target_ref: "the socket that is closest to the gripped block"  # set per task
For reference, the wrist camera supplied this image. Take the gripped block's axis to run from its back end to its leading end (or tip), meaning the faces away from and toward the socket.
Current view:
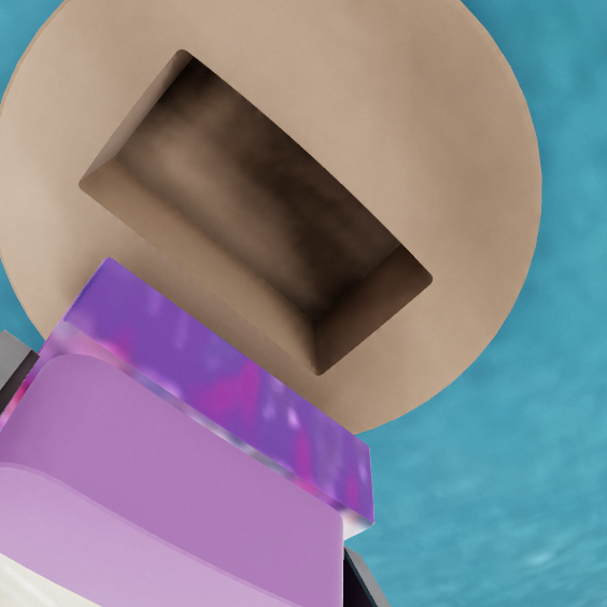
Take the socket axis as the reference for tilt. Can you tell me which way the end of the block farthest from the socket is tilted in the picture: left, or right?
Left
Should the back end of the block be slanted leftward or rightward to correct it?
It should be slanted rightward.
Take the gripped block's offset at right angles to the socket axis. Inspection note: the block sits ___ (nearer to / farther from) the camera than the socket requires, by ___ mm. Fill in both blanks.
Farther from, 32.3 mm
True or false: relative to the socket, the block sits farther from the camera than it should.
True
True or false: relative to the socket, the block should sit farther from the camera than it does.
False
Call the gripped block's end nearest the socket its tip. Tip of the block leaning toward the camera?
Yes
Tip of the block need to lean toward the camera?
No
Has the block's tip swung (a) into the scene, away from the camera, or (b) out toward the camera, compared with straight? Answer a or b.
b
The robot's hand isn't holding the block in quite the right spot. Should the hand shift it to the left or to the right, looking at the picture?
It should shift it to the right.
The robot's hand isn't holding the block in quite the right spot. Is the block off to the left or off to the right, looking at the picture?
It's off to the left.
